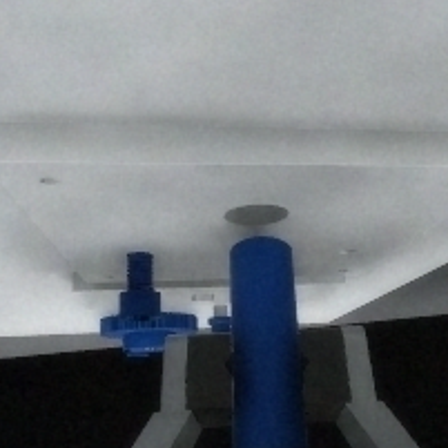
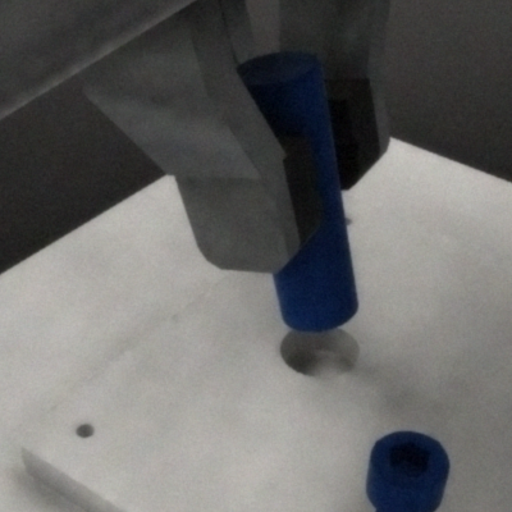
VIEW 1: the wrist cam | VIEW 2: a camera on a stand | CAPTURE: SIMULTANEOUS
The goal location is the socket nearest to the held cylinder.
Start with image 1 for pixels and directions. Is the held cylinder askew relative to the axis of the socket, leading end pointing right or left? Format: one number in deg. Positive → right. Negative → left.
0.5
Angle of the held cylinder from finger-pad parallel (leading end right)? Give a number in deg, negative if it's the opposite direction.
0.0
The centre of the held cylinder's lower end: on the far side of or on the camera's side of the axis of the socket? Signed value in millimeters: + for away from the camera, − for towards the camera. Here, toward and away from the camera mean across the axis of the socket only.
-1
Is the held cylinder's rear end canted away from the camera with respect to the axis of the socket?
no
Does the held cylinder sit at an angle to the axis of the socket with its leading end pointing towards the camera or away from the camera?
away
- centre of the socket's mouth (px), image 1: (256, 215)
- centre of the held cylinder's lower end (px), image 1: (260, 250)
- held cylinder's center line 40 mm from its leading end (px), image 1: (268, 412)
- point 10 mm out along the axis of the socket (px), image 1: (258, 253)
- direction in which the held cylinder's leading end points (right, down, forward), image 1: [-0.05, -0.88, 0.47]
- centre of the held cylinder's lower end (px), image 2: (320, 311)
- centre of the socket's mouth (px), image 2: (320, 349)
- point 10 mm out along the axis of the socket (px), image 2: (323, 312)
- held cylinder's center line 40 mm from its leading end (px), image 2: (284, 120)
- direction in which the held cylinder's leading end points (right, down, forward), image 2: [0.14, 0.75, 0.65]
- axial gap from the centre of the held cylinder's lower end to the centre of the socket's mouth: 10 mm
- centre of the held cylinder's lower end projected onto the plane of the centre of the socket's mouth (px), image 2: (317, 346)
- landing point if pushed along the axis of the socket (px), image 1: (258, 214)
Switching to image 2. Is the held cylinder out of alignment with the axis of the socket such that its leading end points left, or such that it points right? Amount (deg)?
right, 12.4 deg
